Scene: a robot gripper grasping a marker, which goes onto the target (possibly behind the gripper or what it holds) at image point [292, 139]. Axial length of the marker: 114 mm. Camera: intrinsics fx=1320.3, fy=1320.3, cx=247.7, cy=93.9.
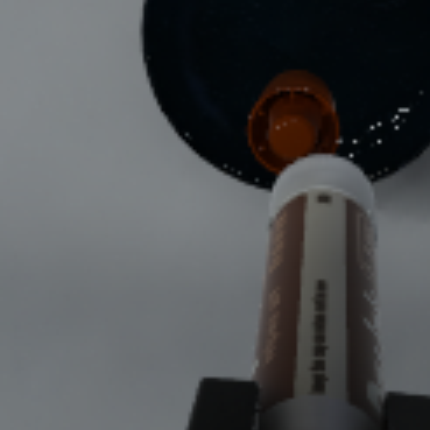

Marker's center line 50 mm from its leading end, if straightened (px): (320, 314)
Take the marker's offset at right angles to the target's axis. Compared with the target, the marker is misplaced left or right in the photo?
Right
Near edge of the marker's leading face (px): (326, 153)
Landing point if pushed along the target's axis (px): (323, 164)
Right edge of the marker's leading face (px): (374, 205)
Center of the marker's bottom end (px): (322, 202)
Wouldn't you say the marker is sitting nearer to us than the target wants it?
No
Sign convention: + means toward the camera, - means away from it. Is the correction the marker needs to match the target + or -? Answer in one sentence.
The correction is +.
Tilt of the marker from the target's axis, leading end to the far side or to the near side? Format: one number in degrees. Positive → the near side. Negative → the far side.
4
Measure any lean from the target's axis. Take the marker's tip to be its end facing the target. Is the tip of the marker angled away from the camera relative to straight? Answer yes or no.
no
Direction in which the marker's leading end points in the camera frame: [0.06, -0.29, 0.95]
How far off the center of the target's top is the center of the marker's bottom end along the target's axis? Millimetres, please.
Unclear at this size: about 14 to 41 mm. A closer look would settle it.
